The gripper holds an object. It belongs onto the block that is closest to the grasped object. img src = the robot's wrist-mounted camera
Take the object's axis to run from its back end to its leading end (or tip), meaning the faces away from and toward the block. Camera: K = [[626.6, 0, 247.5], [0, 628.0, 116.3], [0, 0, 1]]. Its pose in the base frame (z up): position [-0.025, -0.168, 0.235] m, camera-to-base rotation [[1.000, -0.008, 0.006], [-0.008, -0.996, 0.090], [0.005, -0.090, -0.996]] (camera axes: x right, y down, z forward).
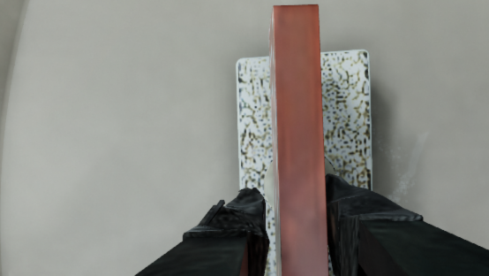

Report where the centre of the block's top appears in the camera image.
[305, 180]
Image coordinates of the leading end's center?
[293, 181]
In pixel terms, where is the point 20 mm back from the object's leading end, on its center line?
[300, 182]
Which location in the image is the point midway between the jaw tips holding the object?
[296, 194]
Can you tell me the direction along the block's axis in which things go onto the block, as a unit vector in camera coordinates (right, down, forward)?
[-0.01, 0.09, 1.00]
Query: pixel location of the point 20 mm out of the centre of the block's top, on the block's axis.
[313, 181]
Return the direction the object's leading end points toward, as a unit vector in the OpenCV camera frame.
[0.00, 0.08, 1.00]
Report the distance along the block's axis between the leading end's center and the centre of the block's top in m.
Can't tell exactly when looking along the axis: roughly 0.0030 to 0.0210 m. A look from the side would help.
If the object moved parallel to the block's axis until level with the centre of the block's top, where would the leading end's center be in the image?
[288, 180]
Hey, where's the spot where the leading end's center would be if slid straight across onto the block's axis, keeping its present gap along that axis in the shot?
[312, 181]
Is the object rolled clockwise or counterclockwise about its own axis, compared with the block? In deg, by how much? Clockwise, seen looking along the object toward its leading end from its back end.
counterclockwise, 1.2 degrees
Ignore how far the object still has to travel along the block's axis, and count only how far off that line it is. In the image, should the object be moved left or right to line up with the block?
Right
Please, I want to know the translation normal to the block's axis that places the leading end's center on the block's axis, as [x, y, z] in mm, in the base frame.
[4.7, -0.2, 0.0]
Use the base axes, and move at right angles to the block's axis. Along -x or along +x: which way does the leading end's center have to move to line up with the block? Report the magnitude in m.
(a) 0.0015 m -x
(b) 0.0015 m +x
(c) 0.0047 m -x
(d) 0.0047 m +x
d
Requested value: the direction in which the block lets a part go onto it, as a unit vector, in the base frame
[0.00, 0.00, -1.00]
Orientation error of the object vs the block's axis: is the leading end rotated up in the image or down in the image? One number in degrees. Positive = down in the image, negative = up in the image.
-0.3
